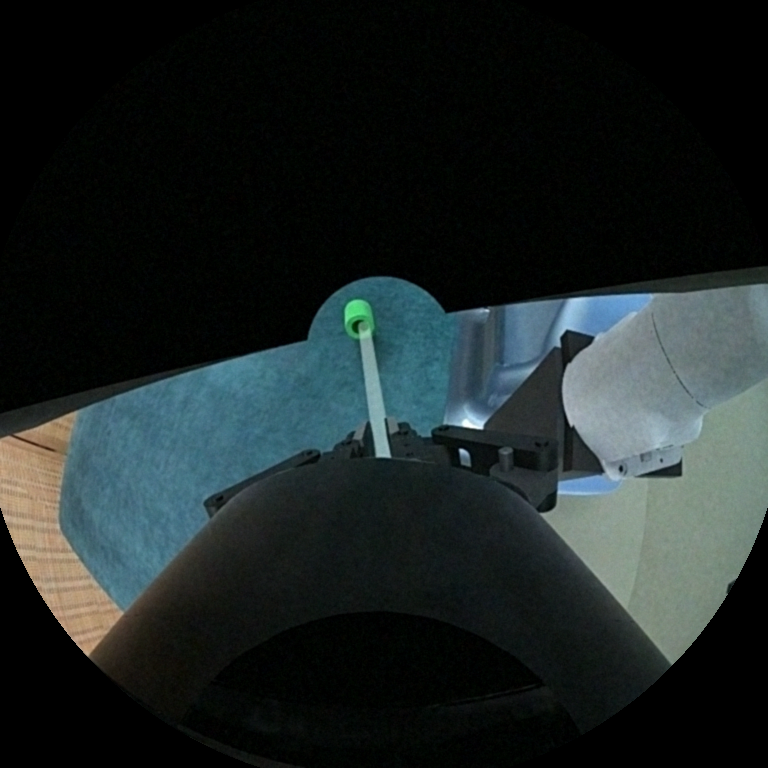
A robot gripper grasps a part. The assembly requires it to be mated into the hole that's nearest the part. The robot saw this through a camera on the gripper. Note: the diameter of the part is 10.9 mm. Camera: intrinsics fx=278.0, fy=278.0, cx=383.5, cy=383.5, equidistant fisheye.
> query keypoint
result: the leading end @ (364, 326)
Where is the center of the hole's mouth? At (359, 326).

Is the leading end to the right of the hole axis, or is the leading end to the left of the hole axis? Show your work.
Leading end at (364, 326), hole at (359, 326)
Gap along the axis ≈ 1.5 mm
Pushed straight in, it lands at (363, 325)
Its miss has a component of 4.2 px to the right
Scale that way ≈ 1.04 px/mm
Offset = 4.2 / 1.04 = 4.0 mm
Final answer: right
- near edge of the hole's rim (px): (358, 319)
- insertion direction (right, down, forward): [-0.14, -0.70, 0.70]
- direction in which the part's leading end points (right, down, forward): [-0.14, -0.71, 0.69]
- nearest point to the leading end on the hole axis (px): (360, 327)
